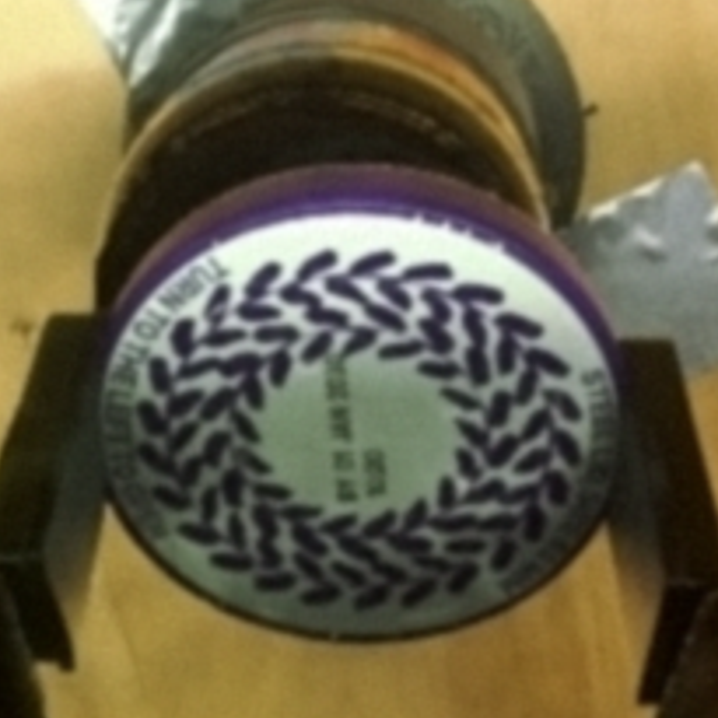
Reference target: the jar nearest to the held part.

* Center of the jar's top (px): [311, 334]
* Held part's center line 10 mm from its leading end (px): [358, 444]
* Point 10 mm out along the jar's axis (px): [306, 359]
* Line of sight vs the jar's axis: 19 degrees
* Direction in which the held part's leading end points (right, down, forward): [0.02, -0.45, 0.89]
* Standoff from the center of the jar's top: 8 mm
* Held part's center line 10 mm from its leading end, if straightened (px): [357, 427]
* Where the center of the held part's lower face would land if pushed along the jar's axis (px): [362, 376]
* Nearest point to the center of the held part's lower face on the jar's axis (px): [307, 353]
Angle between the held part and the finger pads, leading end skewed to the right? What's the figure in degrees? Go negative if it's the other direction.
0
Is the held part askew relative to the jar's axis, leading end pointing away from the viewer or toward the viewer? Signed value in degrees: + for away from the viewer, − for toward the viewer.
-13
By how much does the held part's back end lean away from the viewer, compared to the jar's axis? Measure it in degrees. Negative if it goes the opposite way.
13
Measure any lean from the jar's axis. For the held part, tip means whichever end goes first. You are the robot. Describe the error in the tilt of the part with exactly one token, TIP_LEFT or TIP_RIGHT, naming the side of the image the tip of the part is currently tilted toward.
TIP_LEFT
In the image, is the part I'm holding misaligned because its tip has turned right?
No
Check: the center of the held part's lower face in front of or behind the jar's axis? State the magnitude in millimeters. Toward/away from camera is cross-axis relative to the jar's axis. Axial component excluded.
Behind, 5 mm
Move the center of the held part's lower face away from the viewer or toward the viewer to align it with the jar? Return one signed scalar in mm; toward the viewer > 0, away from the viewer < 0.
5
